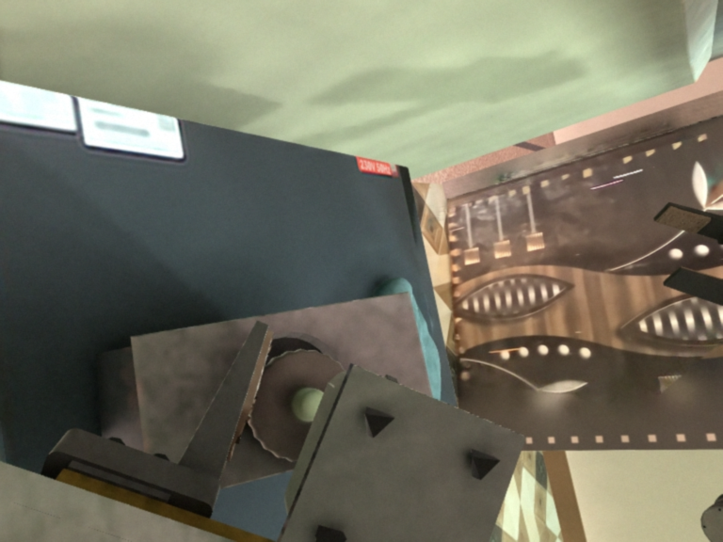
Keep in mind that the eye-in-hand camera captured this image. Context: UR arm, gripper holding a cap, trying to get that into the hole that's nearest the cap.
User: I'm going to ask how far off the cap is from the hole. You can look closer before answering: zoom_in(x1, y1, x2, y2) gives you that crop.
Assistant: zoom_in(120, 220, 390, 490)
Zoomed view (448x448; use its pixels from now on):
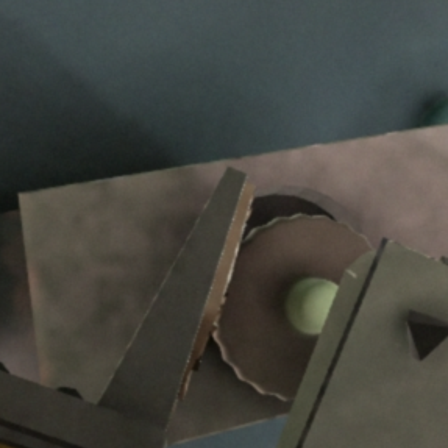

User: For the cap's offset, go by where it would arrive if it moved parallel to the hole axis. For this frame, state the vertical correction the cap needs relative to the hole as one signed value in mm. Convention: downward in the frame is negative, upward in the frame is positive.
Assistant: +6.4 mm

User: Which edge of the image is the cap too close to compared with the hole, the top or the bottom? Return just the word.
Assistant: bottom

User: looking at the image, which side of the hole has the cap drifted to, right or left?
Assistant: right

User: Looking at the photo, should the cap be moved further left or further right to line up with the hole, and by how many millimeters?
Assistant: Further left, 1.9 mm

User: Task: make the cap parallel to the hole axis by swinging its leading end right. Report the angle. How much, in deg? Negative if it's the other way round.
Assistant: 0

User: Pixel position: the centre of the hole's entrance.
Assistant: (287, 273)

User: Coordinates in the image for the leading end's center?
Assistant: (299, 305)

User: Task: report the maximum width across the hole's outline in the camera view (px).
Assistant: 182

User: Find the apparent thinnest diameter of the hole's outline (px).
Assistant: 175

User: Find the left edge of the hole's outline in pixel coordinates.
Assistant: (197, 272)

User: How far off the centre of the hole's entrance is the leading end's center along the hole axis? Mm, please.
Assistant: Can't tell exactly from nearly end-on: roughly 0 to 19 mm. A side view would settle it.

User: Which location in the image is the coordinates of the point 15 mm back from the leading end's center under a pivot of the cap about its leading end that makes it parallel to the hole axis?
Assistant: (312, 304)

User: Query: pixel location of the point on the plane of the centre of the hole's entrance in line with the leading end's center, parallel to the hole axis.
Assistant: (296, 305)

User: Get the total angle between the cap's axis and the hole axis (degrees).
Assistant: 1
